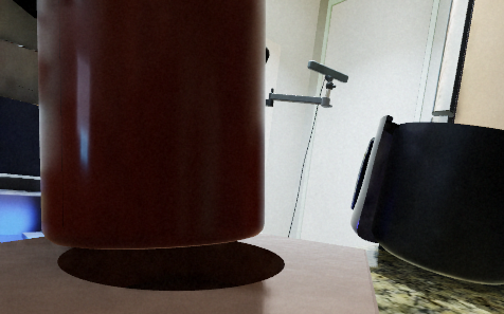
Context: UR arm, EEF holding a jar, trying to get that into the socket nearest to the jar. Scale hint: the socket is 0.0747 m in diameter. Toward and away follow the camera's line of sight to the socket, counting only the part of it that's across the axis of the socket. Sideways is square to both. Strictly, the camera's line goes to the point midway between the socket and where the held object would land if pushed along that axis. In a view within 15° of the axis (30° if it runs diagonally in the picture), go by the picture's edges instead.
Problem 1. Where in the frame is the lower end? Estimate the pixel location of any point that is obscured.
[171, 236]

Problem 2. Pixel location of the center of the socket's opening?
[188, 255]

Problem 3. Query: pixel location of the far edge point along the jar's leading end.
[174, 228]

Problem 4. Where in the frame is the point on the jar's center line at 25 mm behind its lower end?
[170, 173]

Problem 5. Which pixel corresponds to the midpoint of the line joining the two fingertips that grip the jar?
[198, 34]

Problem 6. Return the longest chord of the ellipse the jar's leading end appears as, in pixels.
211 px

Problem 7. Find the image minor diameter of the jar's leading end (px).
21 px

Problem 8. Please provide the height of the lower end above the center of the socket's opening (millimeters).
6.1 mm

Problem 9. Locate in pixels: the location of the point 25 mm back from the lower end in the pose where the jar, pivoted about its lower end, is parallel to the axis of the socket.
[177, 173]

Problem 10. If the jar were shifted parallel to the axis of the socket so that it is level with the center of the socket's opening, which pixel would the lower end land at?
[169, 251]

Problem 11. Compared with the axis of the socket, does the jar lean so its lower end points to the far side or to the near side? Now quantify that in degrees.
Near side, 6°

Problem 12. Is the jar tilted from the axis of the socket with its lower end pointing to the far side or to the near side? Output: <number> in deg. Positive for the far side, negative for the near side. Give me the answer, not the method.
-6

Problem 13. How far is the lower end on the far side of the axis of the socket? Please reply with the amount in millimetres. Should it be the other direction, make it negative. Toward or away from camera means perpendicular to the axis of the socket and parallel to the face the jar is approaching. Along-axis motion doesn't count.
5.2

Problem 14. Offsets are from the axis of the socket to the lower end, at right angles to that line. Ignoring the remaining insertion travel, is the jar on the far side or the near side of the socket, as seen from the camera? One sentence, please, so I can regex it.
It is on the far side.

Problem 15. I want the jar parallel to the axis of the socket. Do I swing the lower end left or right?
Left
